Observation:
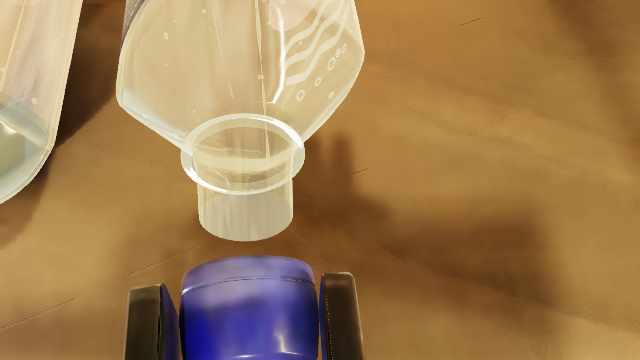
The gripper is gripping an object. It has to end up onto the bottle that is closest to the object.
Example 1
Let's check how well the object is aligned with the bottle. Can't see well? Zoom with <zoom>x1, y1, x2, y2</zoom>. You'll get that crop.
<zoom>100, 90, 370, 360</zoom>
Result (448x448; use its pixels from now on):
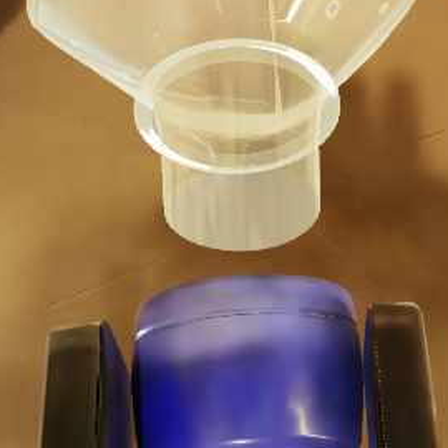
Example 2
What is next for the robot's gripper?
Swing the object's rear end 14° closer to the camera, pivoting on its leading end. Move the object 1.8 mm closer to the camera. Then guide it straight on.
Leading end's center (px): (245, 303)
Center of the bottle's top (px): (243, 210)
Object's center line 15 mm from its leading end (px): (250, 413)
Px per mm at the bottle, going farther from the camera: 3.8
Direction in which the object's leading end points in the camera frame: [-0.09, -0.92, 0.39]
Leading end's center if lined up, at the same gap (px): (247, 297)
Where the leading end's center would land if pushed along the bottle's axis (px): (241, 217)
